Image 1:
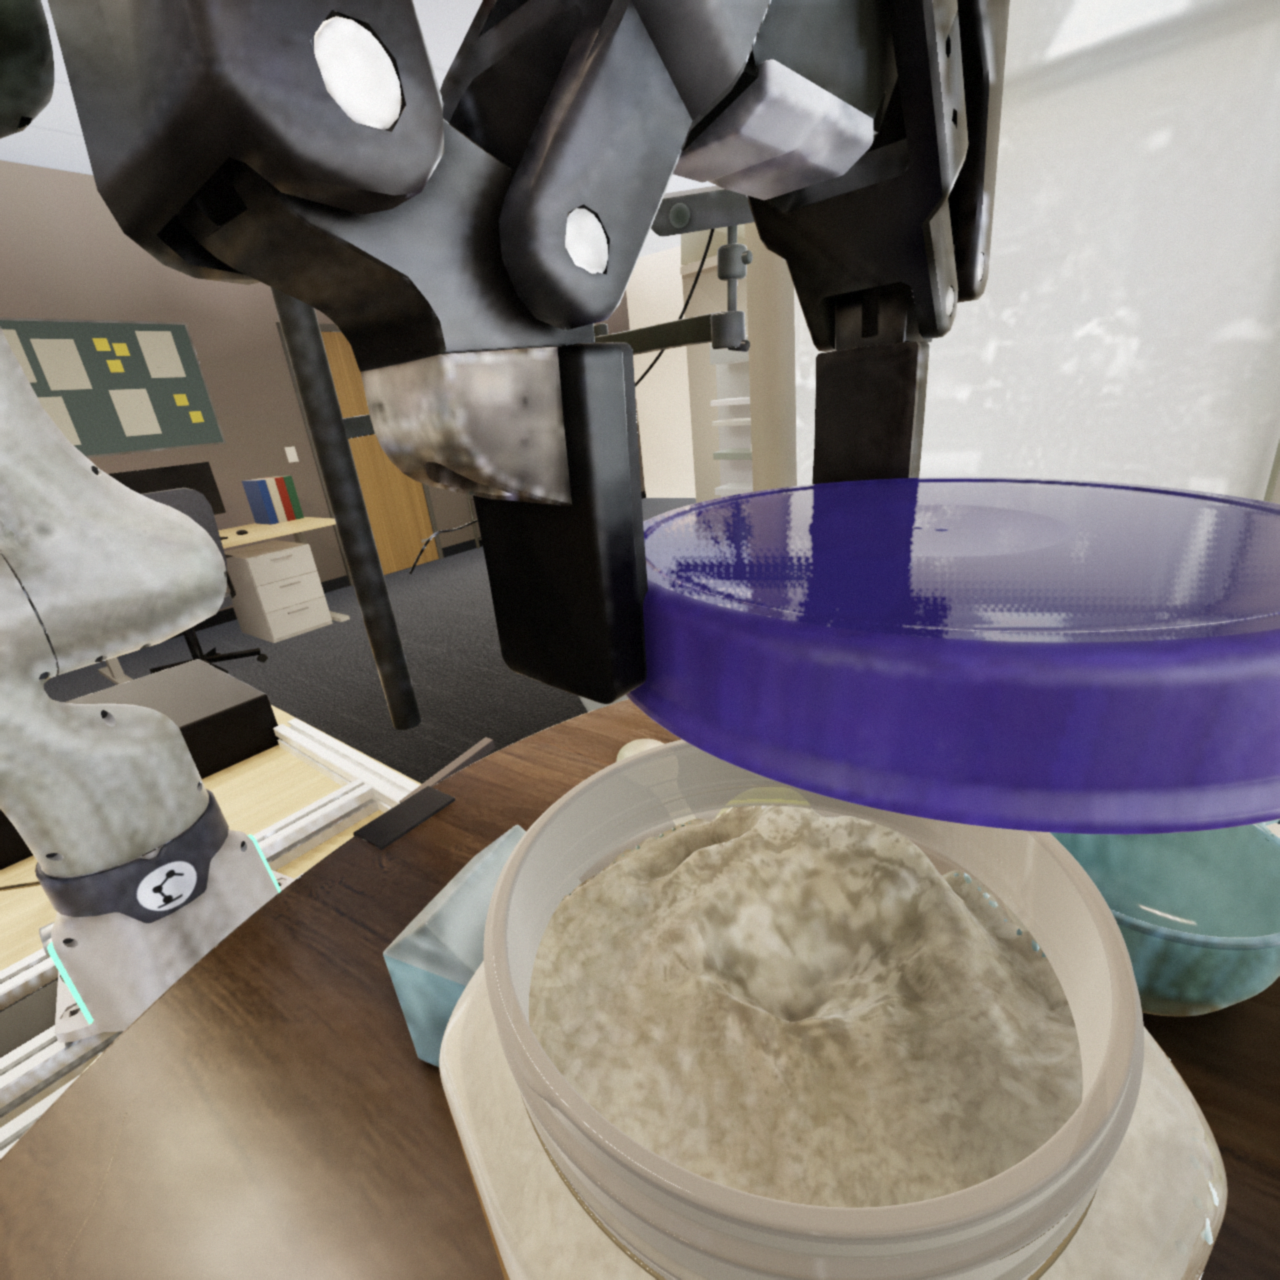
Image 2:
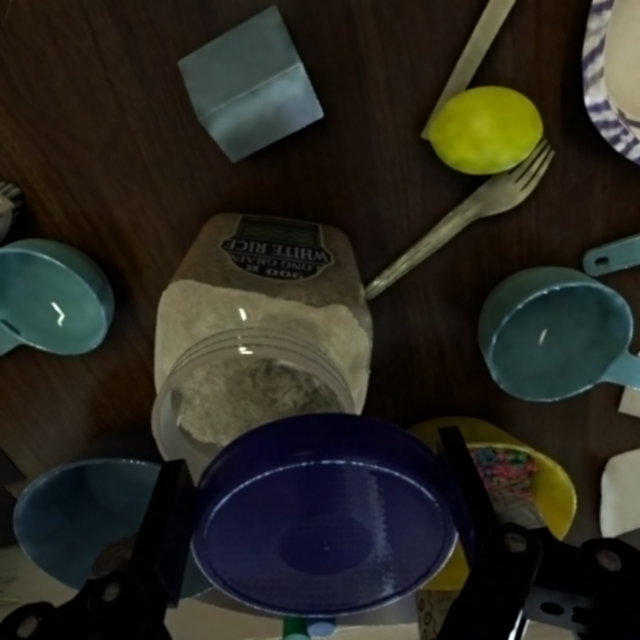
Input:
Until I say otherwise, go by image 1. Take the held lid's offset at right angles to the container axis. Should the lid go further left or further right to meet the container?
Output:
left
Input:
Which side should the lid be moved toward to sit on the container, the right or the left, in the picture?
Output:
left
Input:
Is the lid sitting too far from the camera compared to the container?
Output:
Yes
